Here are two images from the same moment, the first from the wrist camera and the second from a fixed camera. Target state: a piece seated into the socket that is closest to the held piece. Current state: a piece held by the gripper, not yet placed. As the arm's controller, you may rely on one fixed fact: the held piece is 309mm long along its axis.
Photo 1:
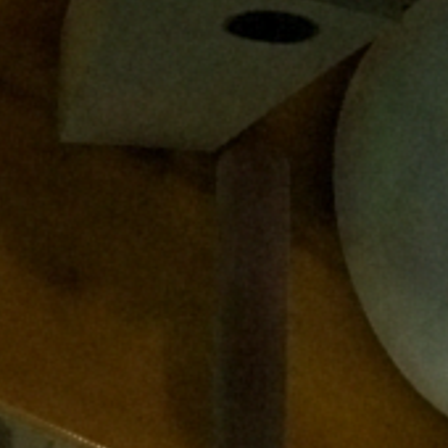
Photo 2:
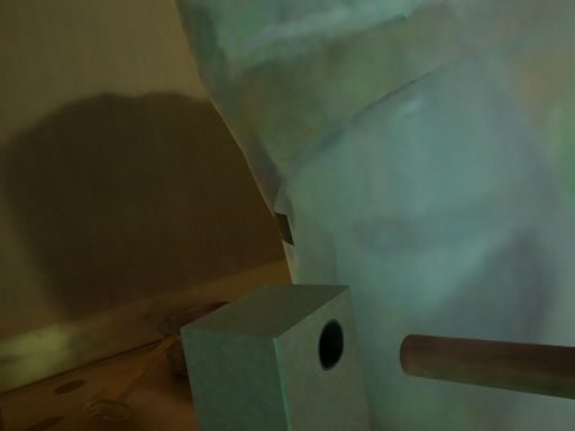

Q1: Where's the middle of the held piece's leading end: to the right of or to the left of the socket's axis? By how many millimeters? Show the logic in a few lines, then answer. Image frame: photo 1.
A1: Leading end at [253, 148], socket at [271, 28]
Gap along the axis ≈ 23.8 mm
Pushed straight in, it lands at [253, 22]
Its miss has a component of 17.7 px to the left
Scale that way ≈ 6.01 px/mm
Offset = 17.7 / 6.01 = 2.9 mm
Answer: Left, 2.9 mm
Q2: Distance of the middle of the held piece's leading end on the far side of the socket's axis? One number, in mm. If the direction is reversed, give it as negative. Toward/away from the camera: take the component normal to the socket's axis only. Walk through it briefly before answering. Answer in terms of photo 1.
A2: Photo 1: leading end at [253, 148], socket at [271, 28]
Photo 2: leading end at [402, 354], socket at [331, 345]
Let g be the gap along the axis, d the offset away from photo 1's camera, and s the offset to the right in photo 1
s ≈ -2.9 mm
In photo 1 it looks 20.5 mm out along the axis: 0.91 g + 0.42 d + 0.01 s = 20.5
In photo 2 it looks 0.5 mm across the axis (down is positive): 0.68 d - 0.73 s = 0.5
Solving: g = 23.7 mm, d = -2.4 mm
Answer: -2.4
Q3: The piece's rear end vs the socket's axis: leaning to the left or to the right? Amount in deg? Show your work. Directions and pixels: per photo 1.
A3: Leading end at [253, 148]
30 mm back along its center line: [253, 325]
If it were straight, that would be at [250, 325]
The difference has a component of 3.2 px to the right
At about 6.19 px/mm, that's 3.2 / 6.19 = 0.5 mm
Its rear end leans asin(0.5 / 30) = 1° that way, so its leading end points to the left
Answer: Right, 1°
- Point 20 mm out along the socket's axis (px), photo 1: [271, 132]
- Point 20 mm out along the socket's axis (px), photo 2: [394, 351]
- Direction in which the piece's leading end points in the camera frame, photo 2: [-0.83, 0.08, 0.55]
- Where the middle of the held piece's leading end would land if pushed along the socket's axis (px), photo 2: [325, 346]
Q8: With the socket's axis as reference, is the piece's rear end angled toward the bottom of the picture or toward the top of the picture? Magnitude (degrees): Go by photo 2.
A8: Up, 1°
